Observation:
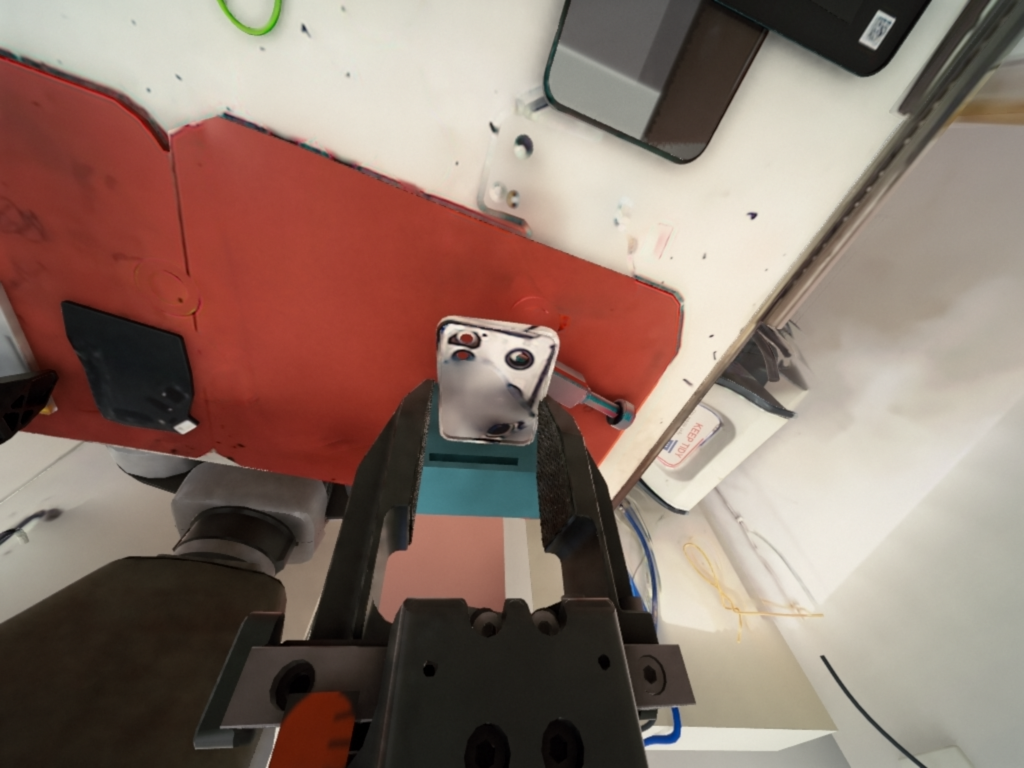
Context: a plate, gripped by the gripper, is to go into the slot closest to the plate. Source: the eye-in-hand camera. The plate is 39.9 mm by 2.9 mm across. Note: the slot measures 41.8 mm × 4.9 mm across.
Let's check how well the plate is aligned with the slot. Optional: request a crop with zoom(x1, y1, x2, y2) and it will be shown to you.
zoom(310, 270, 570, 530)
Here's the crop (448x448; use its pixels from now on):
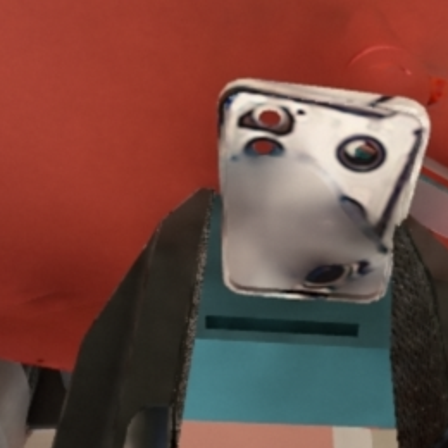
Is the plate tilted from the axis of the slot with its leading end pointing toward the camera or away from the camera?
away
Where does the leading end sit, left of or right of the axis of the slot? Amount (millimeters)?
right, 4.5 mm
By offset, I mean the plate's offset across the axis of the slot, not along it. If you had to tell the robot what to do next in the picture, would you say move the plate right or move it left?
I'd say move it left.
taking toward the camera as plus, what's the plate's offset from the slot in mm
+1.9 mm
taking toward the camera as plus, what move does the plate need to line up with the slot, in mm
-1.9 mm
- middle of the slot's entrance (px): (283, 326)
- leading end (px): (304, 294)
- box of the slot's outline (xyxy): [202, 315, 361, 337]
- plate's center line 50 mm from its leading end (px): (323, 145)
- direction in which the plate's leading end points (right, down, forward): [-0.13, 0.69, 0.71]
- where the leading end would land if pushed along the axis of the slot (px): (299, 332)
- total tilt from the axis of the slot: 12 degrees
